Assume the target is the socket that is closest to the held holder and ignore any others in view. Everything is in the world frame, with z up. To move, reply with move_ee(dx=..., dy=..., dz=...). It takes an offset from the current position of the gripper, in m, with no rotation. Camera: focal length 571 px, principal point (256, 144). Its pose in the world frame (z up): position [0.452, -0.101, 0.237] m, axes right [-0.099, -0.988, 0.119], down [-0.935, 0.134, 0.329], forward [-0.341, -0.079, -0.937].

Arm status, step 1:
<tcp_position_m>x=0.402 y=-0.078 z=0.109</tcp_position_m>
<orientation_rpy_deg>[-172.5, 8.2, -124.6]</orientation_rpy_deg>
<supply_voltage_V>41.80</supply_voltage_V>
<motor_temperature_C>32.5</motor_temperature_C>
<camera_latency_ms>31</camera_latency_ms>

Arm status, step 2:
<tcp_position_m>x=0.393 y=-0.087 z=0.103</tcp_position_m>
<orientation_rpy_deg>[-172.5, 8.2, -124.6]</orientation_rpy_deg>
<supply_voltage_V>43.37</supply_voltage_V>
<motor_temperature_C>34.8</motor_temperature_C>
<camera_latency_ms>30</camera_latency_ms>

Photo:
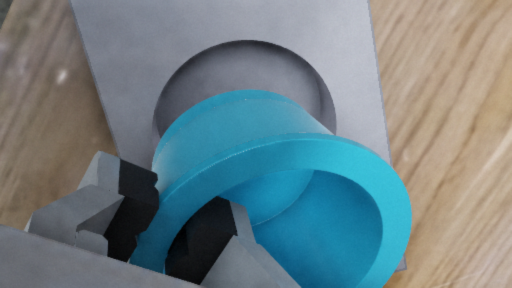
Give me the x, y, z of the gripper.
x=0.393 y=-0.087 z=0.103
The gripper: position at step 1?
x=0.402 y=-0.078 z=0.109
